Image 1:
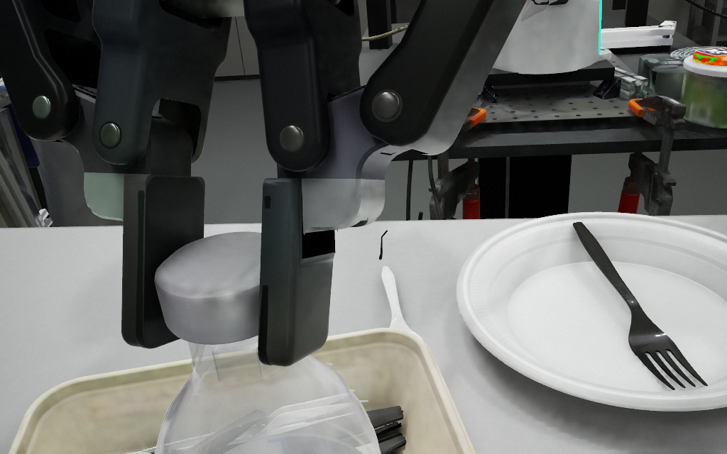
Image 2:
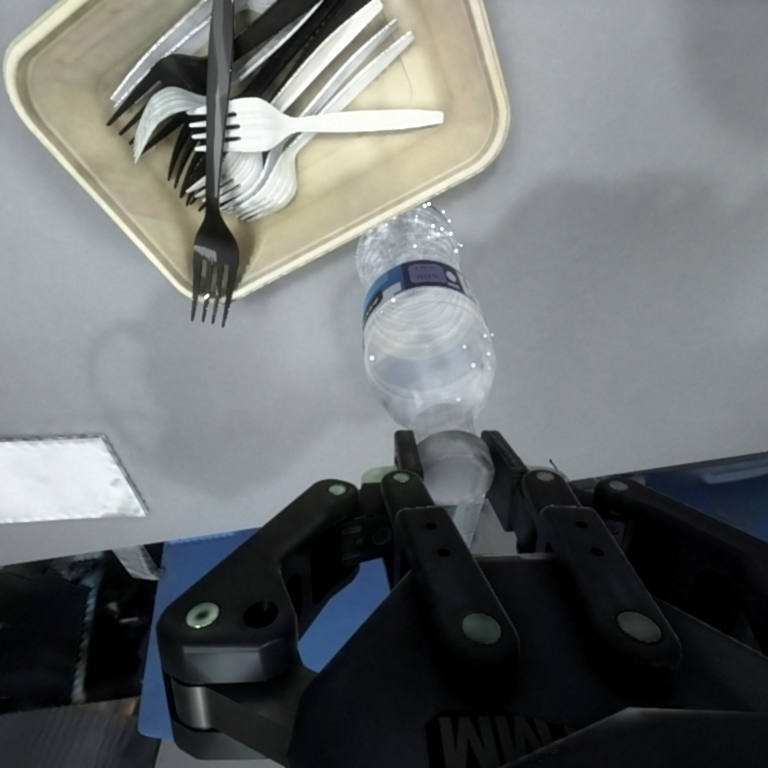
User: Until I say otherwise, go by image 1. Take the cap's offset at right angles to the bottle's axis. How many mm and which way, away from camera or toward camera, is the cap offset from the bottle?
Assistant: 1.8 mm toward the camera.
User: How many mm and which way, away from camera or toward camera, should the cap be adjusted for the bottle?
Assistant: 1.8 mm away from the camera.
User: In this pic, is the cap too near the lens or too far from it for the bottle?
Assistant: Too near
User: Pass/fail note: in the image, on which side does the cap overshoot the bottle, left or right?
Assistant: Left
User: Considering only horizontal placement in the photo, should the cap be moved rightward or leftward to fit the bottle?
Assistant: It should be moved rightward.
